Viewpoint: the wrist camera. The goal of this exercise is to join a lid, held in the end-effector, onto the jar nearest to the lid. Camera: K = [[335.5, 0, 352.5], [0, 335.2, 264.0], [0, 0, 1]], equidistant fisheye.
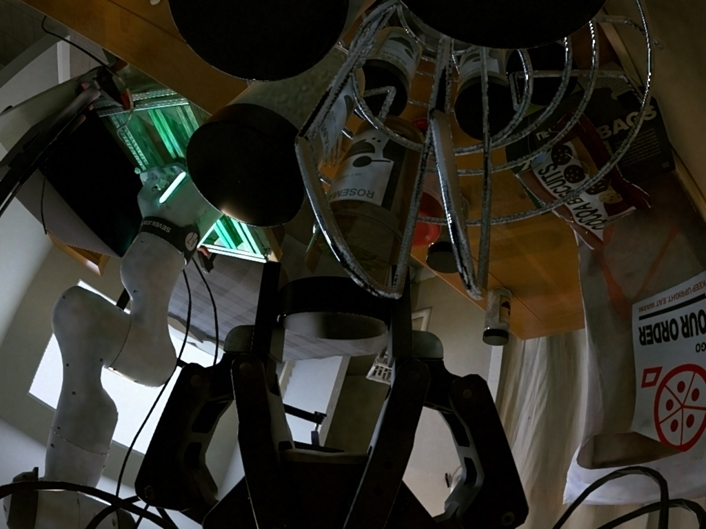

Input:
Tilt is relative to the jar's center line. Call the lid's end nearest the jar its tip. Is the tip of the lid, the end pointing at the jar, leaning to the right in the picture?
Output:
No
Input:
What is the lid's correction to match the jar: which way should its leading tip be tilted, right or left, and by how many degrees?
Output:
Right, 14 degrees
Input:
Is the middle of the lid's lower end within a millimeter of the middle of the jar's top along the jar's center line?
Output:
No
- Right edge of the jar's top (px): (398, 260)
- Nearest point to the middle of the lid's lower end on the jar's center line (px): (340, 299)
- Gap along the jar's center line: 26 mm
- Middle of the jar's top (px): (357, 247)
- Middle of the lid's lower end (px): (335, 297)
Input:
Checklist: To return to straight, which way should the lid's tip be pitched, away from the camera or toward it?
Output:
The tip should be pitched 4° away from the camera.
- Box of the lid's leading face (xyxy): [279, 275, 391, 314]
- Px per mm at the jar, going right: 2.3
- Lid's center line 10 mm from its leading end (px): (334, 321)
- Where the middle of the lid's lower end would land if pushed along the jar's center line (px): (353, 246)
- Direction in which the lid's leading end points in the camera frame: [0.03, -0.90, 0.43]
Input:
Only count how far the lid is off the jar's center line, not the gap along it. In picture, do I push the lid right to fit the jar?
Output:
Yes
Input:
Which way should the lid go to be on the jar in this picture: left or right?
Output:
right
